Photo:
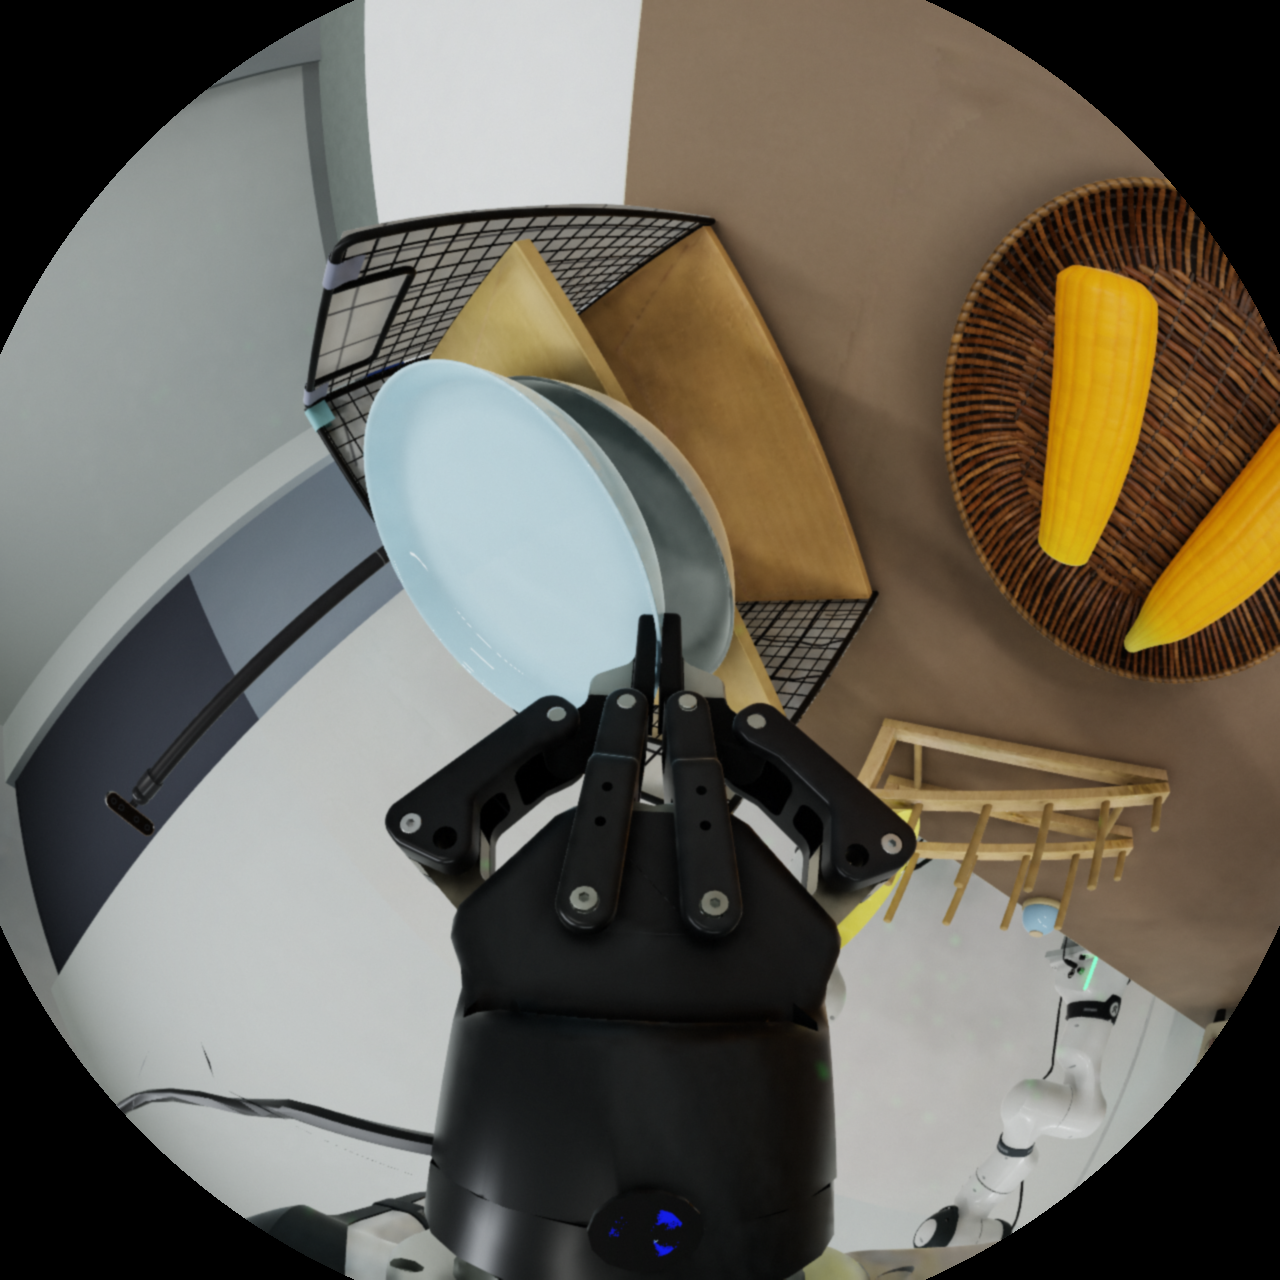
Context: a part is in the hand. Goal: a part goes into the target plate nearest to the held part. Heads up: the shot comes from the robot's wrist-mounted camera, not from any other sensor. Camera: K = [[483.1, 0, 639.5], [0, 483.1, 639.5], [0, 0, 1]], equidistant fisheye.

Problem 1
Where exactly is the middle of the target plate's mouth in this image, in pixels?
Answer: (570, 552)
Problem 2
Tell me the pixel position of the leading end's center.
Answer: (514, 549)
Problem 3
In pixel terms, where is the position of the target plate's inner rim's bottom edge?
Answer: (674, 686)
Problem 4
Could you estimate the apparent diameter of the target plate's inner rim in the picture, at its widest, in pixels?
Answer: 360
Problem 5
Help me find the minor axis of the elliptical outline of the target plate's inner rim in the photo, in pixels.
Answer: 195
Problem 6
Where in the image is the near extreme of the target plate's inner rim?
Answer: (678, 481)
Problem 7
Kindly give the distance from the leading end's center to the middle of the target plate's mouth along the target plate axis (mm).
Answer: 27.5
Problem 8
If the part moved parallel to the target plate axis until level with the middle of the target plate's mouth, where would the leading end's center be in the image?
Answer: (556, 518)
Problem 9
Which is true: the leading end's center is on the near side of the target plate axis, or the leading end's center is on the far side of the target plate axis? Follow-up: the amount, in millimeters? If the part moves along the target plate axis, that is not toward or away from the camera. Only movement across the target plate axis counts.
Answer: 9.8 mm to the near side
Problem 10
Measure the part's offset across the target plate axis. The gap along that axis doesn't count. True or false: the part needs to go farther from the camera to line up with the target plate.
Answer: True
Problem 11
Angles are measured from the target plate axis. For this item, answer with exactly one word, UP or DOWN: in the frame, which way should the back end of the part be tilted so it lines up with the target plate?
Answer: DOWN
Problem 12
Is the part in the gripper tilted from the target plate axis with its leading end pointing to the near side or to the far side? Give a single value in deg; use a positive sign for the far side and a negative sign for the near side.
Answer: +8
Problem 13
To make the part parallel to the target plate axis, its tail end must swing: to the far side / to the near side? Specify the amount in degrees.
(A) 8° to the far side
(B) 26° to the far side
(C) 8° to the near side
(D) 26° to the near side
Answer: A
